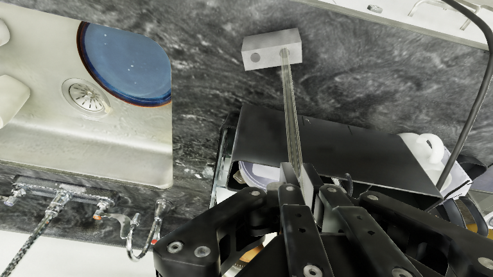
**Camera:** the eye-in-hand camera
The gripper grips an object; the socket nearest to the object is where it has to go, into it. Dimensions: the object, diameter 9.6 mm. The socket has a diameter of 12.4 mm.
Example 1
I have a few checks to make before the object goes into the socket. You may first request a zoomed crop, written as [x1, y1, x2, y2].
[230, 10, 330, 110]
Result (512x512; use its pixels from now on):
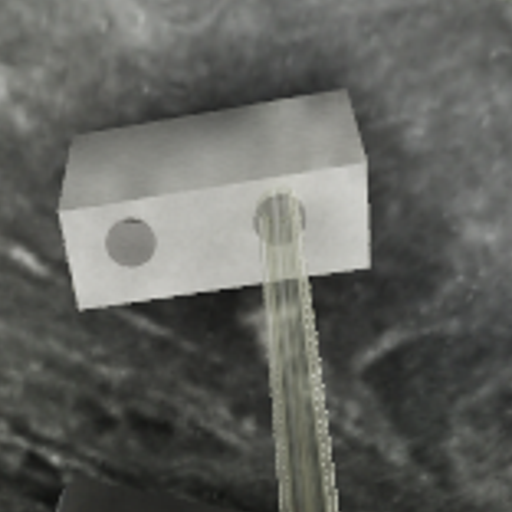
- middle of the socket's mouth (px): (279, 220)
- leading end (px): (277, 204)
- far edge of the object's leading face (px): (280, 223)
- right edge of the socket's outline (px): (306, 214)
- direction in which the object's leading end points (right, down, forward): [0.06, -0.74, 0.67]
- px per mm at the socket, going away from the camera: 4.1
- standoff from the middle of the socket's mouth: 2 mm
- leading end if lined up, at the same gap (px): (280, 223)
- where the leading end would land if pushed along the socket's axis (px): (277, 200)
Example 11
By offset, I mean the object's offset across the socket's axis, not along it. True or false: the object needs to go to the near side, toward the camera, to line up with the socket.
False
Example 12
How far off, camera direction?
5 mm too close to the camera.
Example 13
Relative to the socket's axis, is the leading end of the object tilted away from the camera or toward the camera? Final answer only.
toward
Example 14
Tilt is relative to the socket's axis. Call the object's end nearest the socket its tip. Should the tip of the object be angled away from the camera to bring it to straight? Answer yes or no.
yes
